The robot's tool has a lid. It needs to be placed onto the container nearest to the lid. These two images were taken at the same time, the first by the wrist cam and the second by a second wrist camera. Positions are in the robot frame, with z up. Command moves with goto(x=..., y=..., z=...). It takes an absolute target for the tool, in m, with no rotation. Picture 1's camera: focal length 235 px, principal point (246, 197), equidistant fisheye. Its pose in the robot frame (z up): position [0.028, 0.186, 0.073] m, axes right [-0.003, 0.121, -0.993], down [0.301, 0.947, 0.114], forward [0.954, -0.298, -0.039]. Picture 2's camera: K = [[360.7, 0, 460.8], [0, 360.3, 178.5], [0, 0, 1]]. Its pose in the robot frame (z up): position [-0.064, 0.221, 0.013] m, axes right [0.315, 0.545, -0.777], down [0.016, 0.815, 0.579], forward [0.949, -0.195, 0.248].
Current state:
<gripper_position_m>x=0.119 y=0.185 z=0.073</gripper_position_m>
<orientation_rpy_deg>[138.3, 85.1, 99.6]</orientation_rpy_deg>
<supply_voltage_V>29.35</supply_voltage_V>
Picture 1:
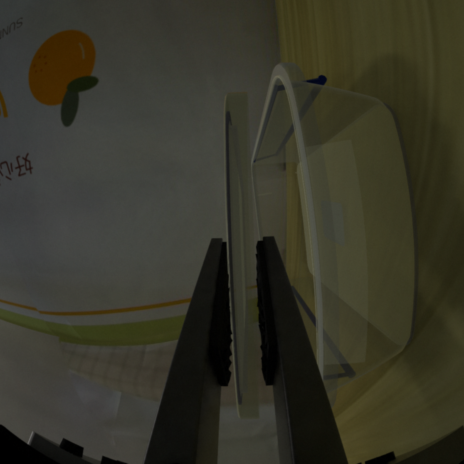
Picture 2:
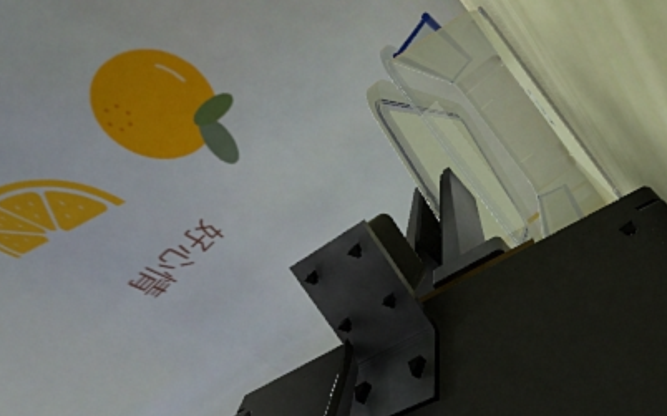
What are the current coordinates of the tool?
x=0.119 y=0.185 z=0.073
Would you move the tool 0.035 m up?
goto(x=0.119, y=0.185, z=0.108)
